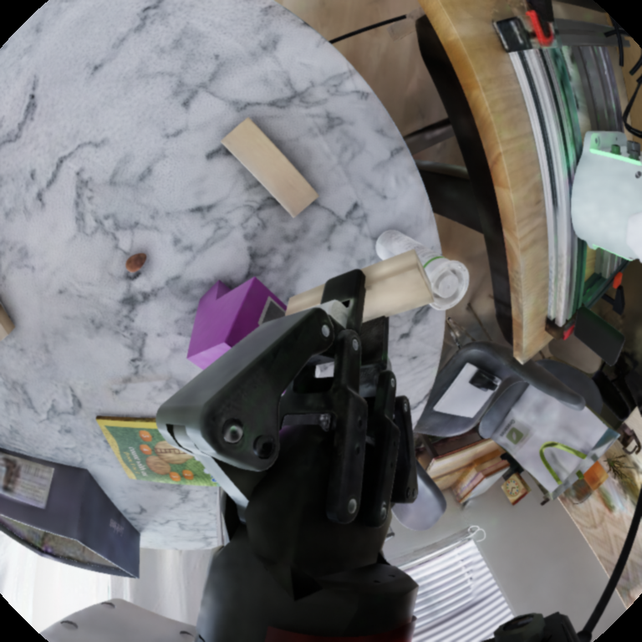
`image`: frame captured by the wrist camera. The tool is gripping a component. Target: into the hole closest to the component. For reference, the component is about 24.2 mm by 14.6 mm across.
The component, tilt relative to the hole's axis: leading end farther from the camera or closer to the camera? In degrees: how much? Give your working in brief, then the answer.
If it were straight, the component would be seen about 53° from end-on
It's seen about 57° from end-on
Its back end leans 57 - 53 = 4° farther from the camera, so its leading end points closer to the camera
Answer: Closer, 4 degrees

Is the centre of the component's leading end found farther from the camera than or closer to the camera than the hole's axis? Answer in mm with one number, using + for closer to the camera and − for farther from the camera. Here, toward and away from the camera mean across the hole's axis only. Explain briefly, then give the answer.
Leading end at (299, 319), hole at (282, 325)
Gap along the axis ≈ 12.3 mm
Pushed straight in, it lands at (284, 325)
Its miss has a component of 2.2 px farther from the camera
Scale that way ≈ 1.08 px/mm
Offset = 2.2 / 1.08 = 2.0 mm
Answer: -2.0

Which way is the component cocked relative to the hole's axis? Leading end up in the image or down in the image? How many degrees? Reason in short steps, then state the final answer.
Leading end at (299, 319)
50 mm back along its center line: (378, 291)
If it were straight, that would be at (375, 290)
The difference has a component of 2.6 px down in the image
At about 2.01 px/mm, that's 2.6 / 2.01 = 1.3 mm
Its back end leans asin(1.3 / 50) = 1° that way, so its leading end points up in the image
Answer: Up, 1 degree
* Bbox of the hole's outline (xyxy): [261, 300, 300, 351]
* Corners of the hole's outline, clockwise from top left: (270, 300), (300, 327), (294, 351), (261, 324)
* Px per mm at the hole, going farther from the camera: 1.1
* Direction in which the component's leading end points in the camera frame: [-0.83, 0.28, 0.49]
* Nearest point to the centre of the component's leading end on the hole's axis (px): (297, 319)
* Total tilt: 4 degrees
